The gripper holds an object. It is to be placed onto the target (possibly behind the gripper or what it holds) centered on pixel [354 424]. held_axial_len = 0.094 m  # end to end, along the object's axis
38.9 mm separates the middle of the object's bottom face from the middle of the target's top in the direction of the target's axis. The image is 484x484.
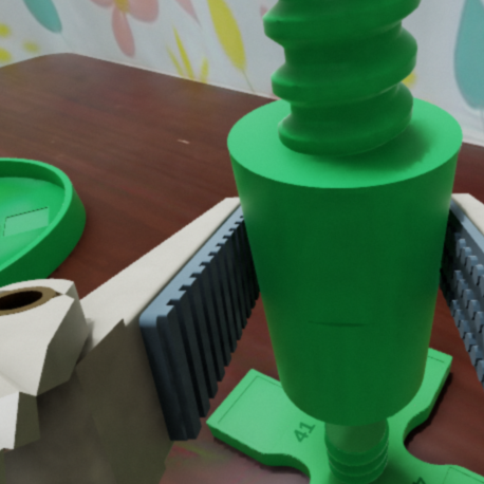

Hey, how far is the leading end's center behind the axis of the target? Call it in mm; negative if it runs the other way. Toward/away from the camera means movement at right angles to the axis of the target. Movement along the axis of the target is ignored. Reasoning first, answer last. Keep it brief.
Leading end at (351, 360), target at (354, 424)
Gap along the axis ≈ 38.9 mm
Pushed straight on, it lands at (355, 428)
Its miss has a component of 4.9 px toward the viewer
Scale that way ≈ 2.57 px/mm
Offset = 4.9 / 2.57 = 1.9 mm
So: -1.9
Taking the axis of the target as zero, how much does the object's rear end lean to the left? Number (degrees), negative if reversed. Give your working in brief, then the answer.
Leading end at (351, 360)
50 mm back along its center line: (347, 210)
If it were straight, that would be at (342, 212)
The difference has a component of 4.9 px to the right
At about 4.8 px/mm, that's 4.9 / 4.8 = 1.0 mm
Its rear end leans asin(1.0 / 50) = 1° that way, so its leading end points to the left
So: -1
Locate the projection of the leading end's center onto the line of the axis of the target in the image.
(350, 355)
